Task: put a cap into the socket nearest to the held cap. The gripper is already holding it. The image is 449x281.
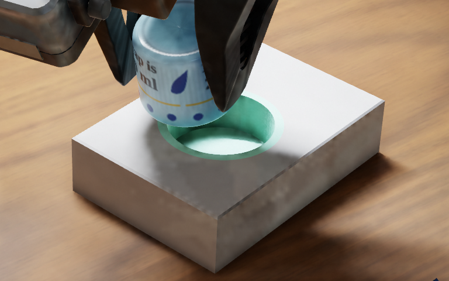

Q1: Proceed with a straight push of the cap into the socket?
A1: No. Tilt the cap's top 7 degrees to the right and 13 degrees away from the viewer, pivoting on its leading end. Shift the cap 10.8 mm to the right and 1.3 mm toward the viewer. Then slide it straight in.
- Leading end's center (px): [190, 91]
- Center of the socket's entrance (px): [220, 122]
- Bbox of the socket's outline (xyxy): [166, 92, 274, 154]
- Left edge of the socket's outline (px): [166, 120]
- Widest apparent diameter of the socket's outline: 108 px
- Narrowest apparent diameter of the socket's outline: 62 px
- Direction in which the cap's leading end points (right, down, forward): [0.09, 0.66, 0.74]
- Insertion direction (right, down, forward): [-0.04, 0.81, 0.58]
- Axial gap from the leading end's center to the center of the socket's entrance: 11.2 mm
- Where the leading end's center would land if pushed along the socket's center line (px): [189, 119]
